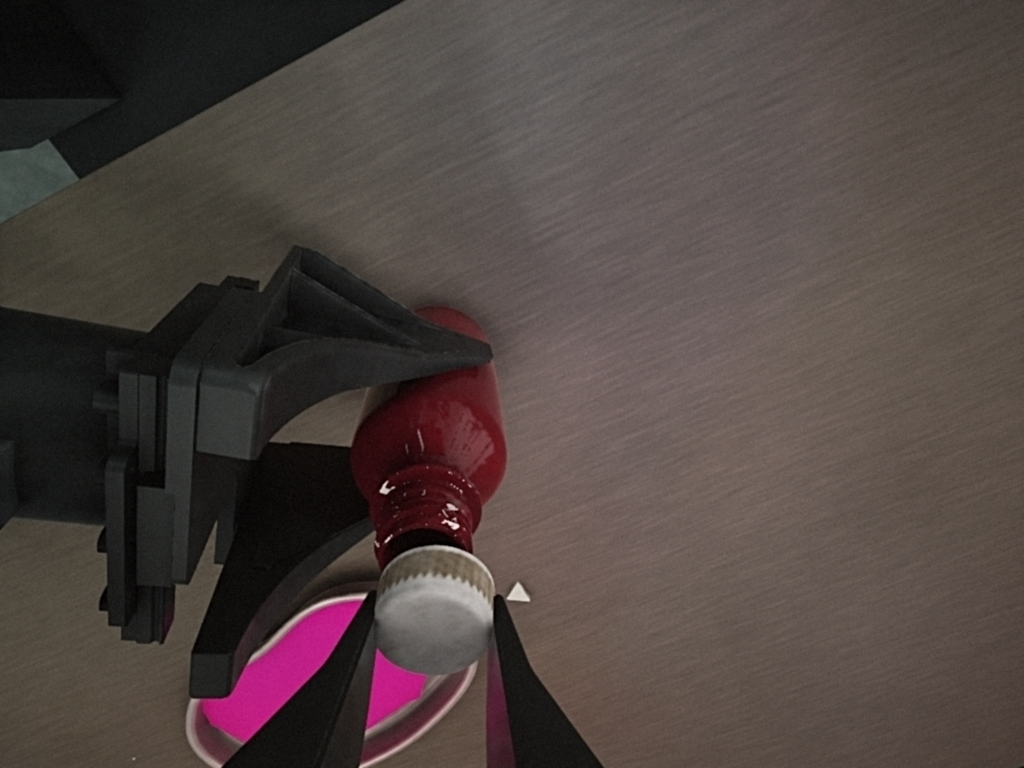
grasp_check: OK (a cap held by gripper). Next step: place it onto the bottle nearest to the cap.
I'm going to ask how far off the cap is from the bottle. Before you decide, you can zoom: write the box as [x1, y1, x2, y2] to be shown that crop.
[330, 460, 550, 680]
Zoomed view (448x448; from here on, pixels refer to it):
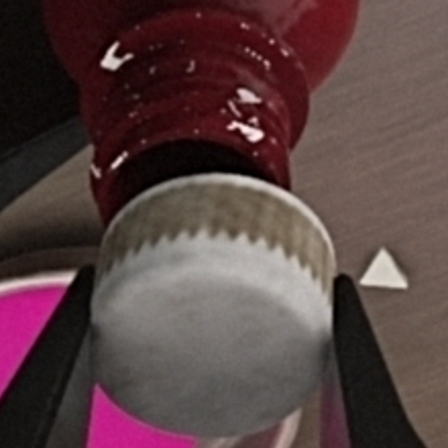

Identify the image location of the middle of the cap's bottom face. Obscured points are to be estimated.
(218, 264)

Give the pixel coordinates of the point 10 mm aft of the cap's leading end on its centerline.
(211, 325)

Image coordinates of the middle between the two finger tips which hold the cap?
(223, 310)

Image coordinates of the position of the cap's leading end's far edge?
(213, 348)

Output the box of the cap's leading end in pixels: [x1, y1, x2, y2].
[101, 172, 334, 348]

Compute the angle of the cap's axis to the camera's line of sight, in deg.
45

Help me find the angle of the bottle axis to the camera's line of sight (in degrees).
43

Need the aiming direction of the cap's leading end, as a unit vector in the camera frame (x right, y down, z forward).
[-0.03, -0.42, 0.91]

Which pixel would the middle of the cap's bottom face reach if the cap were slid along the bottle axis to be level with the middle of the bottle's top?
(219, 228)

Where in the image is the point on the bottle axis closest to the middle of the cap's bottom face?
(187, 238)

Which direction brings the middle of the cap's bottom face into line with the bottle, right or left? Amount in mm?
4.1 mm left

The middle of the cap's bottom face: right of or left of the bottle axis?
right

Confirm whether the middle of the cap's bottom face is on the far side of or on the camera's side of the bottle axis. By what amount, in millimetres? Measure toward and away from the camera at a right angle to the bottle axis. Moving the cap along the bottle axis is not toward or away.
4.3 mm to the far side
